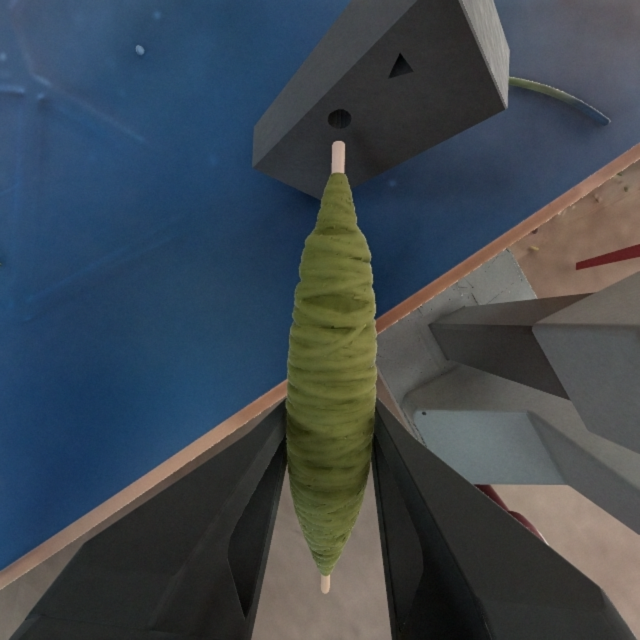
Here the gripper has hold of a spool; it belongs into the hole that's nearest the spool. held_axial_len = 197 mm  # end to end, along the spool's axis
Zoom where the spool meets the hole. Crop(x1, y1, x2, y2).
crop(190, 70, 420, 300)
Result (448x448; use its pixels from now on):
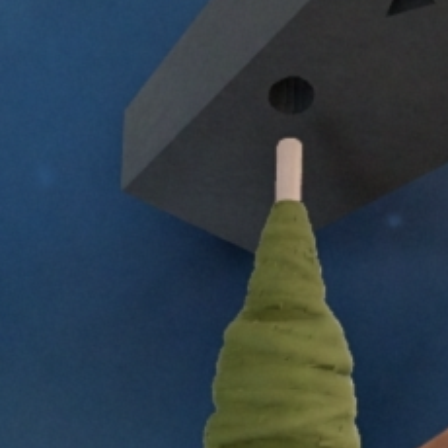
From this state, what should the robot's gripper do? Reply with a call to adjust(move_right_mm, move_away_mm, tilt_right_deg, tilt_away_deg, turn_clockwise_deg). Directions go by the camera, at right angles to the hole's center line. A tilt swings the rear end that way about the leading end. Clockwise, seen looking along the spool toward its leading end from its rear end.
adjust(-0.1, 3.0, -1, -12, 0)
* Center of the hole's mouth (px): [291, 96]
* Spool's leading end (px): [289, 143]
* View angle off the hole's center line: 50 deg
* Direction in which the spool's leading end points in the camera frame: [0.02, -0.98, -0.19]
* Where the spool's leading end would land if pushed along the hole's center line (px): [292, 82]
